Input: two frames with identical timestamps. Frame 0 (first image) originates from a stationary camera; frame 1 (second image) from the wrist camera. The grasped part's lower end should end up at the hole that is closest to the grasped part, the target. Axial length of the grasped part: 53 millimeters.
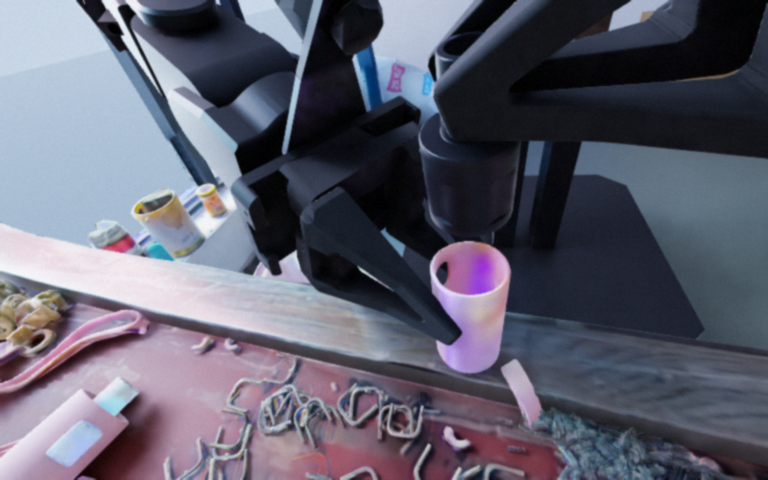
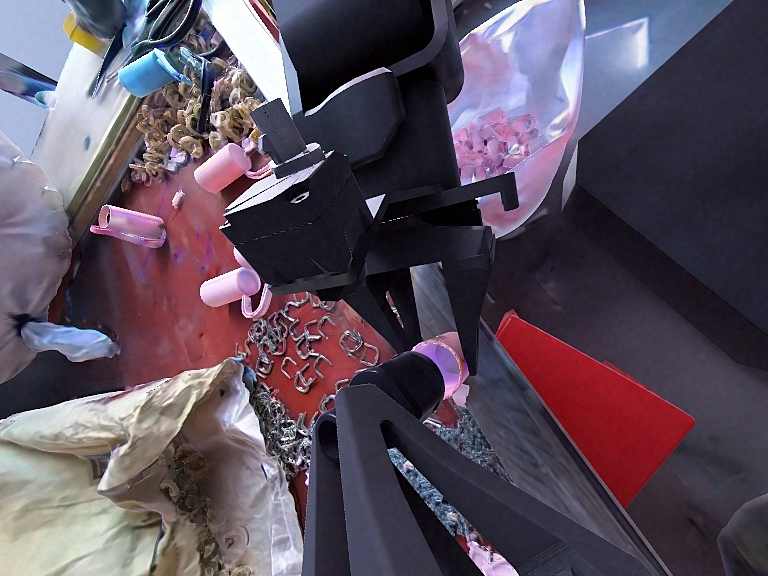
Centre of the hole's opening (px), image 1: (469, 266)
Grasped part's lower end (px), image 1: (470, 207)
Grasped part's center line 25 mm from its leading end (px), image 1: (468, 147)
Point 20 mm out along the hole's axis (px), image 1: (470, 228)
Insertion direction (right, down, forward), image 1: [0.15, 0.74, 0.66]
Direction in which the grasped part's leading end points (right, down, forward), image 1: [0.21, 0.62, 0.76]
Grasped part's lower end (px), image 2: (415, 381)
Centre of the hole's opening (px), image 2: (432, 370)
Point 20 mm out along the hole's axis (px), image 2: (421, 378)
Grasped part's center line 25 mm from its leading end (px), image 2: (384, 403)
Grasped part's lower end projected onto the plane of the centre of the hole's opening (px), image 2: (433, 369)
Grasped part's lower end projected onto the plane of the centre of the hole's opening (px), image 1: (468, 265)
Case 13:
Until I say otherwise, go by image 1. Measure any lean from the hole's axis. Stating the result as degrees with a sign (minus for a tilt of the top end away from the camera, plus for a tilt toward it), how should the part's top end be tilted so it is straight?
-10°
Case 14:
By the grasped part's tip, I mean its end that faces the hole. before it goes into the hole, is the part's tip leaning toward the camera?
no
